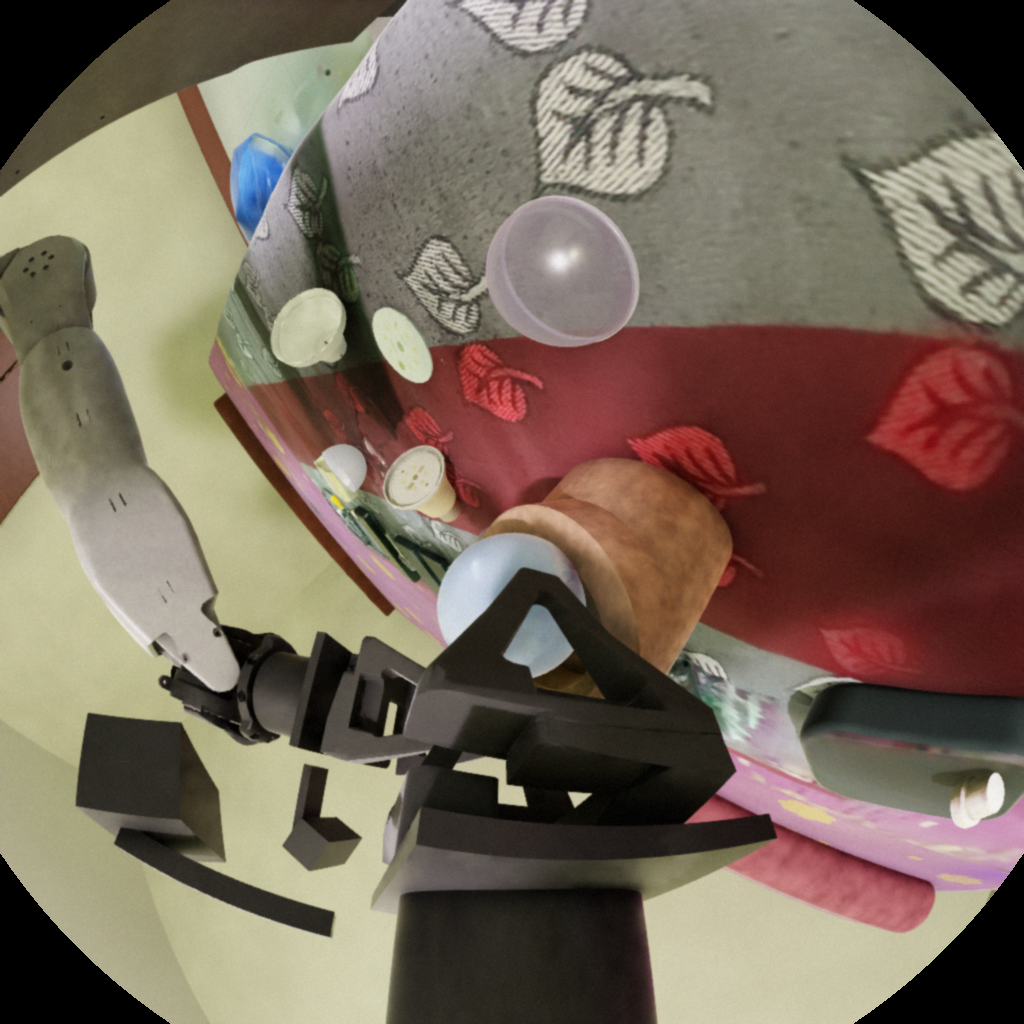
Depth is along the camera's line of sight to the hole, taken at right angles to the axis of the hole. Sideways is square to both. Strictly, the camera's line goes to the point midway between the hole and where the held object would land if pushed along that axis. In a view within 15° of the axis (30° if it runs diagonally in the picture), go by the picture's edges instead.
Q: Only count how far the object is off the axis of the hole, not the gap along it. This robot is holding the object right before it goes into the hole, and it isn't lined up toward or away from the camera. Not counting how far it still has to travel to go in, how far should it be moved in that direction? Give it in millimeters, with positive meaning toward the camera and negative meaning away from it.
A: -9 mm
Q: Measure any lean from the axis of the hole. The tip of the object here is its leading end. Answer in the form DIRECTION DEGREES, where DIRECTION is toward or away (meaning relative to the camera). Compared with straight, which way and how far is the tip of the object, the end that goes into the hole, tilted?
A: away 6
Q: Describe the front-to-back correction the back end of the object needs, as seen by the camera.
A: Leaning away from the camera
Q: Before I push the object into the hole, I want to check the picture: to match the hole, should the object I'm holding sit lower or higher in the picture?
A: lower
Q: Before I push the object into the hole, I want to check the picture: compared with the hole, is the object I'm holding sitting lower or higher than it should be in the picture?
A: higher
